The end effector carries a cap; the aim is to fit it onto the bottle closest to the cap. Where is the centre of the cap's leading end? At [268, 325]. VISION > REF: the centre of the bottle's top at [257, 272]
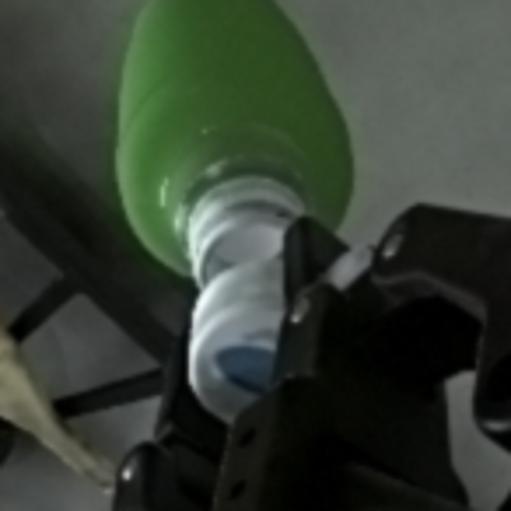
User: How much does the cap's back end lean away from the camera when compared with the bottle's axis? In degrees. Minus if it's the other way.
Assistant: -1.6
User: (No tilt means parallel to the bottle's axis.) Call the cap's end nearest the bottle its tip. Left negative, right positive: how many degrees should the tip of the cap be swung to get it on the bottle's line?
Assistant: -6.3°
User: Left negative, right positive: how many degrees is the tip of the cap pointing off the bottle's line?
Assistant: 6.3°
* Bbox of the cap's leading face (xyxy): [193, 259, 343, 385]
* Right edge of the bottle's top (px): [315, 259]
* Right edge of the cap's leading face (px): [342, 312]
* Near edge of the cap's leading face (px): [253, 260]
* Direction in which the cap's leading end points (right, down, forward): [0.02, -0.32, 0.95]
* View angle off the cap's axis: 31.9°
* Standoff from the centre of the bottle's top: 17.9 mm
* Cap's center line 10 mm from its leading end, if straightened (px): [274, 353]
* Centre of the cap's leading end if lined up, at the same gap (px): [266, 315]
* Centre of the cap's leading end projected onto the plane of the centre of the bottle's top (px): [258, 281]
